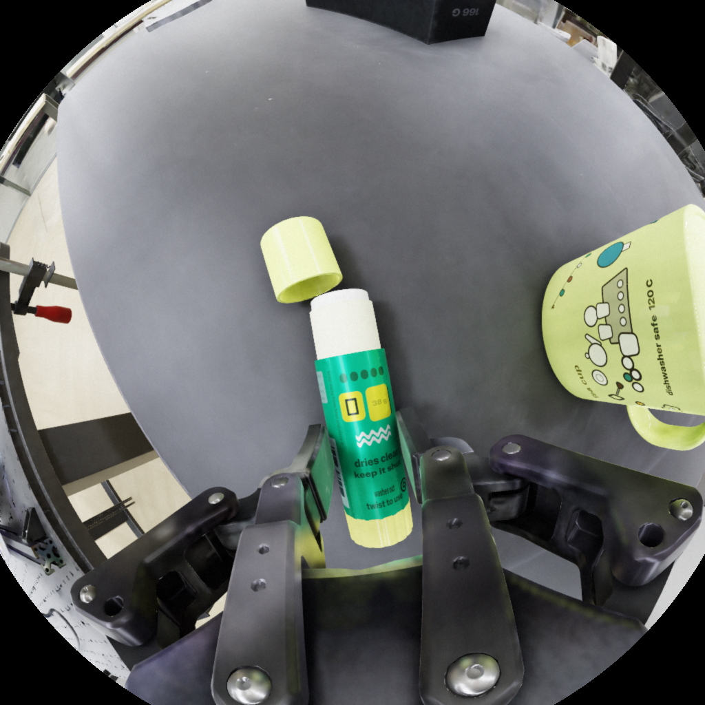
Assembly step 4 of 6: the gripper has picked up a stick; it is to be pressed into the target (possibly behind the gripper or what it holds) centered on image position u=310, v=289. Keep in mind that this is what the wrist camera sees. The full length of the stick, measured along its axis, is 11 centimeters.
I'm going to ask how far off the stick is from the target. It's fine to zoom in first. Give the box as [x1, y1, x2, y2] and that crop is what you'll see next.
[210, 250, 590, 630]
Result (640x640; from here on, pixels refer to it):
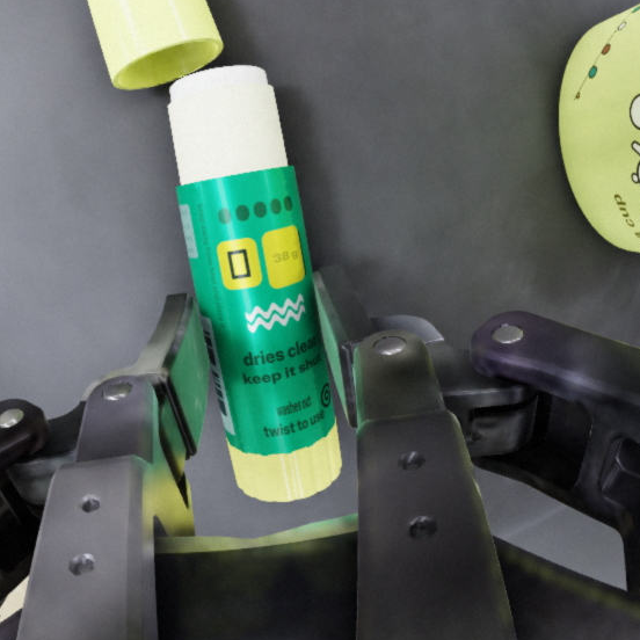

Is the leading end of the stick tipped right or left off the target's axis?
right

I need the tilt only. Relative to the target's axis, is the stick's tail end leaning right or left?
left

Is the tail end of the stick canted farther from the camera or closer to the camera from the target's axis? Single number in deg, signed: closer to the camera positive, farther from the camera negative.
-0.2

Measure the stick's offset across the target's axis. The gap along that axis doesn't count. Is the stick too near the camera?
Yes

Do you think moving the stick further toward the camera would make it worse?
Yes
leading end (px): [217, 79]
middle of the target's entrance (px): [168, 65]
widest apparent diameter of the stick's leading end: 97 px
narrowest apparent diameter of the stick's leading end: 23 px
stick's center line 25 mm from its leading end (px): [234, 176]
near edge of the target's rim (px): [160, 50]
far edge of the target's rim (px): [175, 78]
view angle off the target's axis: 72.7°
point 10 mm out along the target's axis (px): [180, 100]
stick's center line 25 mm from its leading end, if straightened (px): [251, 171]
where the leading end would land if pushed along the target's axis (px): [206, 49]
